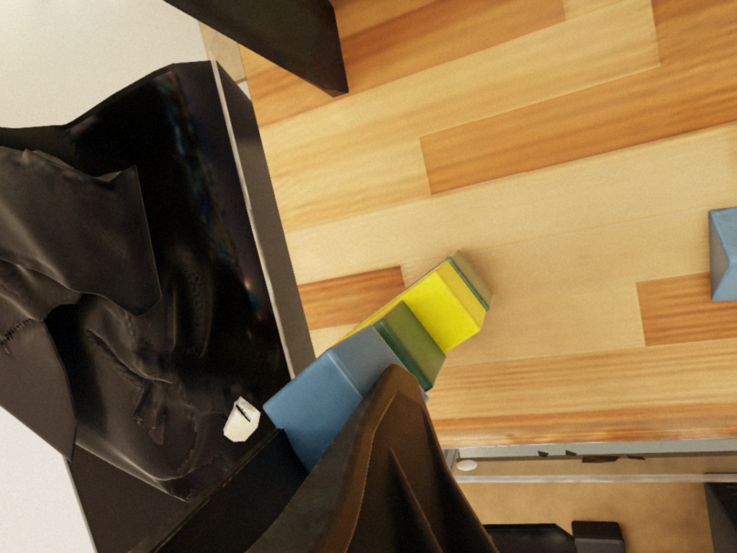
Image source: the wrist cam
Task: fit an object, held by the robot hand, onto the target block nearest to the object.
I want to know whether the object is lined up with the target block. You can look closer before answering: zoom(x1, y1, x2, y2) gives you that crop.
zoom(290, 240, 500, 450)
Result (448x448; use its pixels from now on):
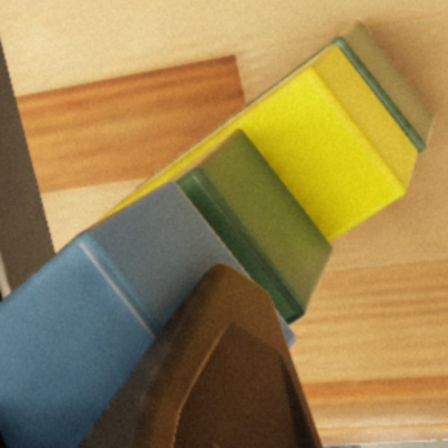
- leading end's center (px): (167, 308)
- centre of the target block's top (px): (182, 287)
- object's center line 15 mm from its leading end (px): (124, 348)
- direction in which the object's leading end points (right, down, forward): [0.38, -0.13, 0.91]

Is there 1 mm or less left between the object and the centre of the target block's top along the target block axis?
no
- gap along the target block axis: 11.9 mm
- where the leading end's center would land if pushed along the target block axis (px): (190, 278)

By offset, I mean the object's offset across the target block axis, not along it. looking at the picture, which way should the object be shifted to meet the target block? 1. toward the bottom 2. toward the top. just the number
1

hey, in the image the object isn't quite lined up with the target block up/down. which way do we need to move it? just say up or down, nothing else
down

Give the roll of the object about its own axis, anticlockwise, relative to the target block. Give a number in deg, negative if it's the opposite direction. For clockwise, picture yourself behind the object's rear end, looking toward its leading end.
+4

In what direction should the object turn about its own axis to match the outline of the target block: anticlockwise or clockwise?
clockwise

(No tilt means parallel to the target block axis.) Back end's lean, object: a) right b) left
b

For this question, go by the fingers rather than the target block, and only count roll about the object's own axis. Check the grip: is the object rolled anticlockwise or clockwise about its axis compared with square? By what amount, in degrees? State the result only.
13° anticlockwise

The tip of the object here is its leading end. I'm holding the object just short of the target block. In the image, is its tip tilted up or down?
Down
